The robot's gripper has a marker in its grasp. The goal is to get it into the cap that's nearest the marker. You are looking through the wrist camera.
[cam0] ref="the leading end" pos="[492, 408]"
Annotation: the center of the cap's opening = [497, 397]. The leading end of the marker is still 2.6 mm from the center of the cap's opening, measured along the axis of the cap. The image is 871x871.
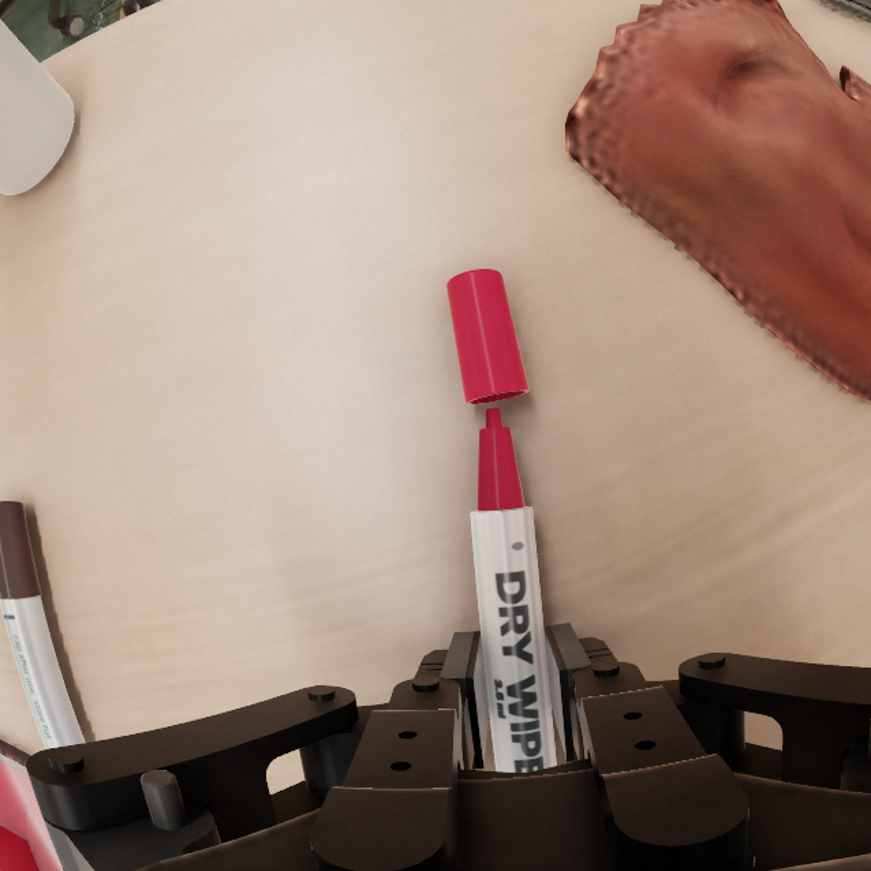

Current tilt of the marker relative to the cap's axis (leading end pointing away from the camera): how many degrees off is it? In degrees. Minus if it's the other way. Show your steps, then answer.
If it were straight, the marker would be seen about 84° from end-on
It's seen about 82° from end-on
Its tail end leans 84 - 82 = 2° toward the camera, so its leading end points away from the camera
So: 2
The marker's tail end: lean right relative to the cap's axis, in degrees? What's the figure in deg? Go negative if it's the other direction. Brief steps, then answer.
Leading end at [492, 408]
50 mm back along its center line: [509, 603]
If it were straight, that would be at [533, 598]
The difference has a component of 24.4 px left
At about 4.06 px/mm, that's 24.4 / 4.06 = 6.0 mm
Its tail end leans asin(6.0 / 50) = 7° that way, so its leading end points right
So: -7
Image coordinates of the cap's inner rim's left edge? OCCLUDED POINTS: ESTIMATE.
[469, 402]
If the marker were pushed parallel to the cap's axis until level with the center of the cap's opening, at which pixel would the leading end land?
[490, 398]
